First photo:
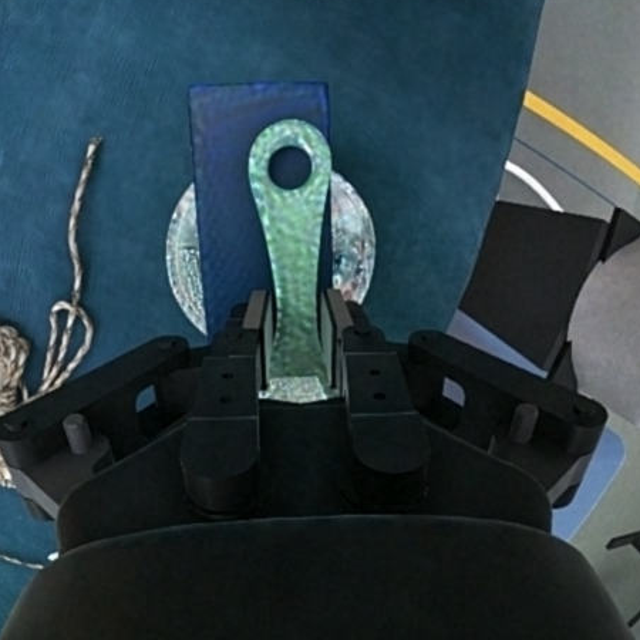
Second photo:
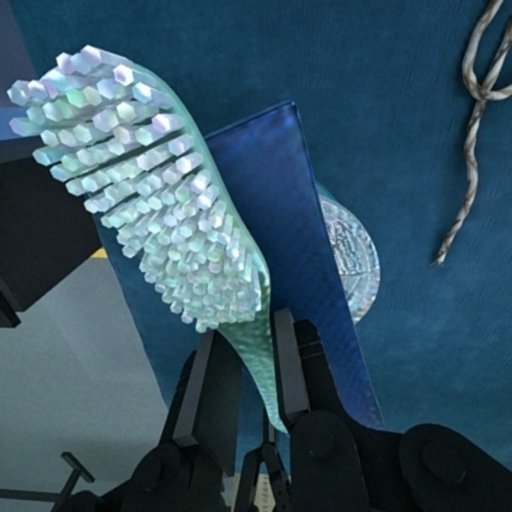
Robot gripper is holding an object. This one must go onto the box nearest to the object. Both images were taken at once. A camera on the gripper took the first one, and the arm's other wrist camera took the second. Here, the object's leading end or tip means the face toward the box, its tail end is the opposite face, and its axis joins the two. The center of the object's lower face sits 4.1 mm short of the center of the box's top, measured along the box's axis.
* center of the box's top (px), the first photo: [267, 285]
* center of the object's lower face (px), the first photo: [295, 334]
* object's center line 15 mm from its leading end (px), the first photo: [298, 349]
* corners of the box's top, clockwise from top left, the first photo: [186, 84], [328, 78], [336, 442], [219, 450]
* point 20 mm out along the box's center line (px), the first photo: [269, 301]
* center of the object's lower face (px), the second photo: [247, 322]
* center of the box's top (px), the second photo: [289, 341]
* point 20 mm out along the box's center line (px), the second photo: [293, 391]
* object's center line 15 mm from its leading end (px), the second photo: [244, 359]
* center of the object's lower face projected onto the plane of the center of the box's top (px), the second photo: [248, 313]
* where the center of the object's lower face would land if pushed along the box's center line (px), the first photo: [294, 330]
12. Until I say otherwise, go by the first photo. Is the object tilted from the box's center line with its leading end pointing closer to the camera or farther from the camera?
farther
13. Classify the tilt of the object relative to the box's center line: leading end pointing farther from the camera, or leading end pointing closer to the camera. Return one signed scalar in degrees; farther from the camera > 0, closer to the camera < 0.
2
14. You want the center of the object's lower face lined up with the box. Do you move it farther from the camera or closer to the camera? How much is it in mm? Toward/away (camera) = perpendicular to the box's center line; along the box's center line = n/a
closer, 20.6 mm
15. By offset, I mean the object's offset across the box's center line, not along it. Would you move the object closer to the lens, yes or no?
Yes
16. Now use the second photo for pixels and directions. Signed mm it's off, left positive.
16.1 mm
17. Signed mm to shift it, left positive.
-16.1 mm
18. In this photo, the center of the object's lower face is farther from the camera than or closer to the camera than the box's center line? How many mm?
closer, 14.5 mm
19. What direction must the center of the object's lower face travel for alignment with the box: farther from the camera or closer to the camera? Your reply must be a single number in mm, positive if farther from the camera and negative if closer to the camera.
14.5
